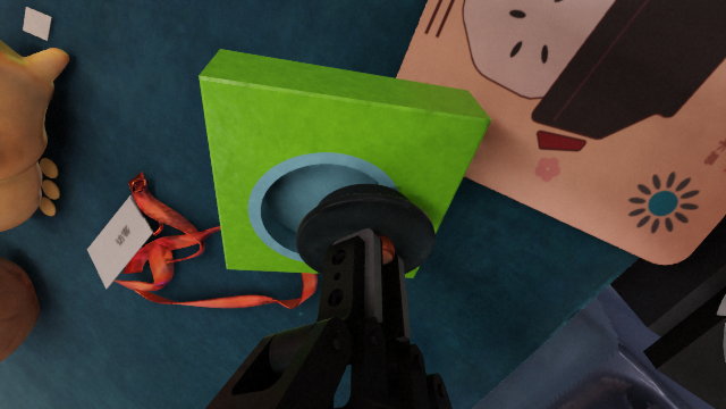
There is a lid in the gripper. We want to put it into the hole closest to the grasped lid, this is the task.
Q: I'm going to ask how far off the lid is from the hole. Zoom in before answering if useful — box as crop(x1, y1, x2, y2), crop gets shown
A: crop(190, 39, 560, 409)
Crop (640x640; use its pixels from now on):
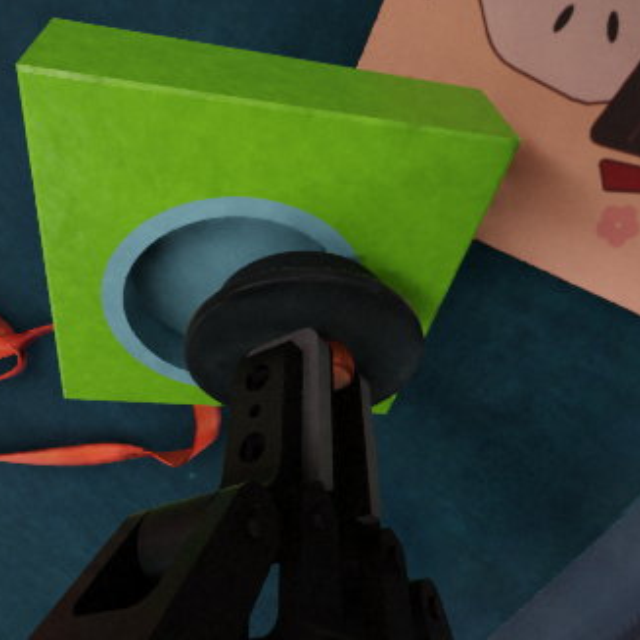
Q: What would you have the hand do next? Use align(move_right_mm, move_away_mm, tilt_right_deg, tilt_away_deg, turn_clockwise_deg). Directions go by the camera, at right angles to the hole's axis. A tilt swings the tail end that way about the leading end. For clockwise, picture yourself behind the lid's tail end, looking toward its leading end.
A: align(-17.9, 0.5, 3, -4, 0)
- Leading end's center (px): (302, 314)
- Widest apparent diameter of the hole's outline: 226 px
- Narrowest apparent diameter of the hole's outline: 162 px
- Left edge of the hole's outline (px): (125, 315)
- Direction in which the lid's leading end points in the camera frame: [-0.03, -0.72, 0.69]
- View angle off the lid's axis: 49.4 degrees
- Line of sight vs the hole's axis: 44.2 degrees
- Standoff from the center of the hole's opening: 4.4 mm
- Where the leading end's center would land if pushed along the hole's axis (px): (301, 303)
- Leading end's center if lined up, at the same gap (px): (237, 319)
